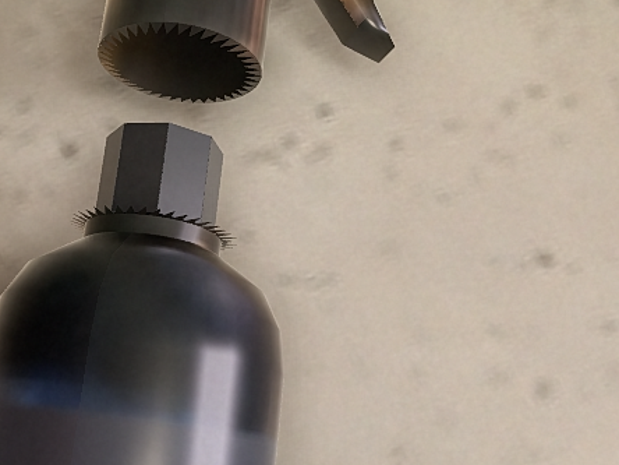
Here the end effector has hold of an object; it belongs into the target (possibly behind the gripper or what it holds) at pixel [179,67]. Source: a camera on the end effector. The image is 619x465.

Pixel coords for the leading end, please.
(165, 145)
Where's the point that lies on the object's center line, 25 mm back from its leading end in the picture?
(146, 282)
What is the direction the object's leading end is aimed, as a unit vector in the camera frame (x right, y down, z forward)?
[0.12, -0.97, 0.21]
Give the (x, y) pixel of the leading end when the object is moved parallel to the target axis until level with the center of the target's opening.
(176, 70)
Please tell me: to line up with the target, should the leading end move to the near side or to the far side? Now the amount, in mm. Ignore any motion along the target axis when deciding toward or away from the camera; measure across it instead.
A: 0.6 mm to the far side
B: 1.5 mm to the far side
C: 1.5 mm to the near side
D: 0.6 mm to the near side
C
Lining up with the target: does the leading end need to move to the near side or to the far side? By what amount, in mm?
1.5 mm to the near side
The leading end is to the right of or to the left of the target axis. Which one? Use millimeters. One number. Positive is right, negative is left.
-0.4
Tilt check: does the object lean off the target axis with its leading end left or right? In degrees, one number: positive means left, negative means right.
0.6
